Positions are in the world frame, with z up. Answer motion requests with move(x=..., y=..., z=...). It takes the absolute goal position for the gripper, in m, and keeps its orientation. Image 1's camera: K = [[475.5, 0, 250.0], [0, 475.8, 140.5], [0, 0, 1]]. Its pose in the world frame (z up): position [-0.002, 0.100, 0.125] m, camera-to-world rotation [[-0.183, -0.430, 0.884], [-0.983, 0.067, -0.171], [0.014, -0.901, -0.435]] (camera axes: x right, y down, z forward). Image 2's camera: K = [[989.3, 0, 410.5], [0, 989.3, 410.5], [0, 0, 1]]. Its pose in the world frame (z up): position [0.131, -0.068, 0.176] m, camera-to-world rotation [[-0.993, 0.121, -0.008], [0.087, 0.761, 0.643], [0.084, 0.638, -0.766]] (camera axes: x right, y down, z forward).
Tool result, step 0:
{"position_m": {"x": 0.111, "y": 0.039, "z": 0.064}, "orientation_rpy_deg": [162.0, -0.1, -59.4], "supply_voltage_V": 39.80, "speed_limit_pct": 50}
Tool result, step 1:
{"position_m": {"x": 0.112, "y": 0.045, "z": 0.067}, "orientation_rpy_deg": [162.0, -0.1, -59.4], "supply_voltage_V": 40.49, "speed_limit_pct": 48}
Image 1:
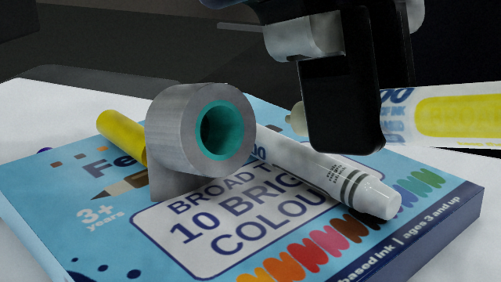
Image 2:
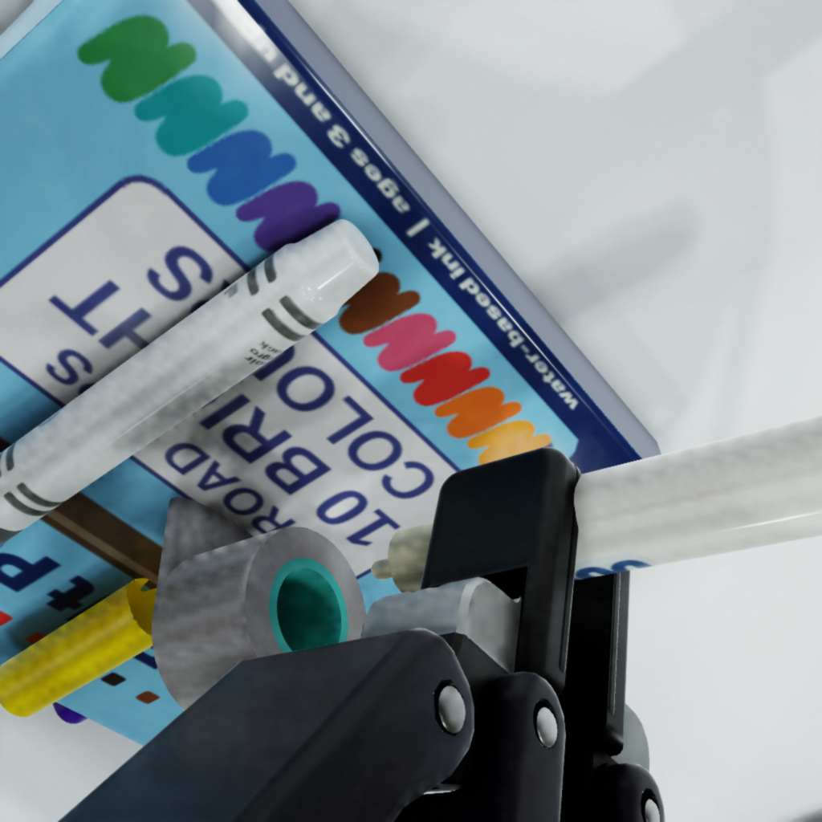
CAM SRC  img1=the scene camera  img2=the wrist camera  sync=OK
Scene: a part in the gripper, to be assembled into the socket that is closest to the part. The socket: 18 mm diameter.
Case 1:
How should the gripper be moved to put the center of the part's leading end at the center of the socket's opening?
move(x=0.126, y=0.065, z=0.058)
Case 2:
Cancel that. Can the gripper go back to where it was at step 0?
move(x=0.111, y=0.039, z=0.064)
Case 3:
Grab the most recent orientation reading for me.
[162.0, -0.1, -59.4]
